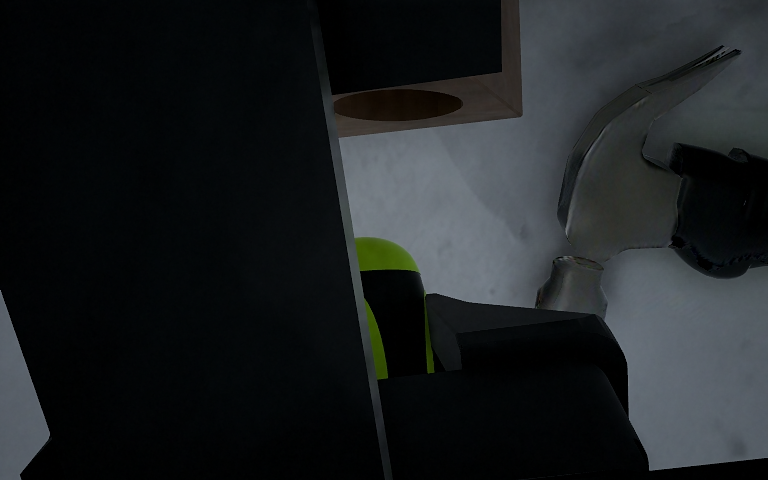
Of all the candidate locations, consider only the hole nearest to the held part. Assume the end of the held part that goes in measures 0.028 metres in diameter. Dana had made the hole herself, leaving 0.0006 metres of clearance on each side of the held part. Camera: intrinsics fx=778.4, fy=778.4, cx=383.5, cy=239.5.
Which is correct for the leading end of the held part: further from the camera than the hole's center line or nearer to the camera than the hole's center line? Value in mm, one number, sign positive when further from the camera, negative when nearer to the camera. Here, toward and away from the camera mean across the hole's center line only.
4
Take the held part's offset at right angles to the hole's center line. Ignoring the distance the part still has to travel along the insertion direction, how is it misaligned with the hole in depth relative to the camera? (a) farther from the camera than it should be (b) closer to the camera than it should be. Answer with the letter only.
a
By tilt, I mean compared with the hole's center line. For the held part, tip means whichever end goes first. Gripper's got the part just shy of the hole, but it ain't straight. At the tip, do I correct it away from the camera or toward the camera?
Toward
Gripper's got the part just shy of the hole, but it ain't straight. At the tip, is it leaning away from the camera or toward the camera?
Away
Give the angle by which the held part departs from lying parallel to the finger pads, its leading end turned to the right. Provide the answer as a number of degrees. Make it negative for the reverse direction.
1
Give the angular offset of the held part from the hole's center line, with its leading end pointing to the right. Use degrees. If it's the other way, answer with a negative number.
-4
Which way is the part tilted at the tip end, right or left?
Left
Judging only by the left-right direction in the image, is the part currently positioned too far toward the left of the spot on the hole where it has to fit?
Yes
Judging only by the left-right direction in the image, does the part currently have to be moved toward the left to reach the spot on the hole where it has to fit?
No
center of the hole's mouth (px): (396, 106)
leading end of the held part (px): (359, 238)
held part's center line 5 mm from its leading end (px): (361, 260)
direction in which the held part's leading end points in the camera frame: [-0.10, -0.98, 0.20]
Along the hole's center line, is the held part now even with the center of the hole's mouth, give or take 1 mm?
no
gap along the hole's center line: 29 mm
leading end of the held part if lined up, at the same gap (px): (399, 236)
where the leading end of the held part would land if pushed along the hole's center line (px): (356, 111)
